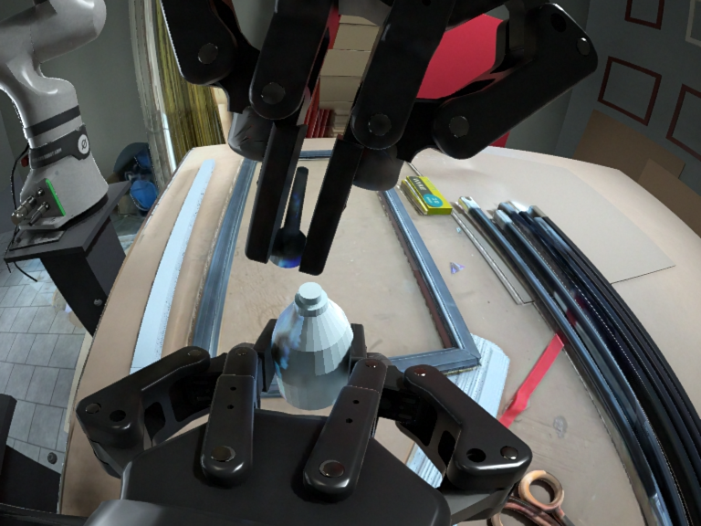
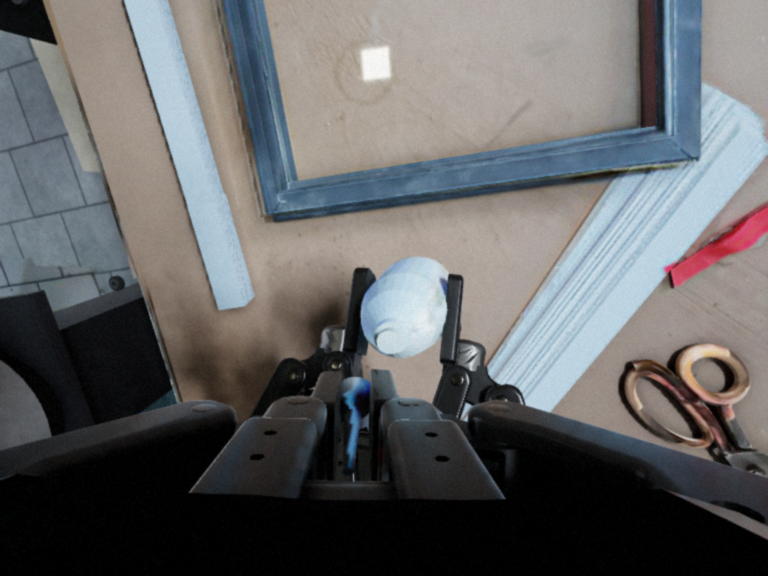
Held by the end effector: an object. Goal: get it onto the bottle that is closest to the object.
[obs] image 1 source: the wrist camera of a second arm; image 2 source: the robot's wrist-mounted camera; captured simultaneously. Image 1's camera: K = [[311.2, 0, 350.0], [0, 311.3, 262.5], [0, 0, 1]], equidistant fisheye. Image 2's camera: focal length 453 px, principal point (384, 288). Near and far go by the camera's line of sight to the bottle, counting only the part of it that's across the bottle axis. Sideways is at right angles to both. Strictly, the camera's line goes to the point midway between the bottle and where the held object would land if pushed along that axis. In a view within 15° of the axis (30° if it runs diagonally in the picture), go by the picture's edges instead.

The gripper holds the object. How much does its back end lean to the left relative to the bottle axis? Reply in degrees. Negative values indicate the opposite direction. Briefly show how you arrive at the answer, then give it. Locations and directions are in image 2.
Leading end at (355, 393)
30 mm back along its center line: (347, 465)
If it were straight, that would be at (324, 450)
The difference has a component of 28.2 px to the right
At about 3.88 px/mm, that's 28.2 / 3.88 = 7.3 mm
Its back end leans asin(7.3 / 30) = 14° that way, so its leading end points to the left
So: -14

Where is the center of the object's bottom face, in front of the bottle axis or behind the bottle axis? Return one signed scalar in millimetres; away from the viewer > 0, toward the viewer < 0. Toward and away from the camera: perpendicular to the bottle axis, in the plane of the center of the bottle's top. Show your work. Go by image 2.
Image 2: leading end at (355, 393), bottle at (388, 342)
Image 1: leading end at (287, 251), bottle at (310, 290)
Let g be the gap along the axis, d the offset away from image 2's camera, and s the offset to the right in image 2
s ≈ -1.8 mm
In image 2 it looks 19.4 mm out along the axis: 0.43 g + 0.9 d + 0.01 s = 19.4
In image 1 it looks 12.2 mm out along the axis: 0.69 g - 0.6 d - 0.39 s = 12.2
Solving: g = 25.0 mm, d = 9.6 mm
So: +9.6
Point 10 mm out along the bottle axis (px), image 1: (309, 271)
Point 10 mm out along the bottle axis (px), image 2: (382, 353)
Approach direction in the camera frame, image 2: [0.21, -0.27, 0.94]
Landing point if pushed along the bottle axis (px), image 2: (373, 361)
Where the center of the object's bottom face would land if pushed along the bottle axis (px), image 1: (292, 304)

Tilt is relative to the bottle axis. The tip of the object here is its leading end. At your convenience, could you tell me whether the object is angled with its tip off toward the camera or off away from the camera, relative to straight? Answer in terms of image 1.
Away
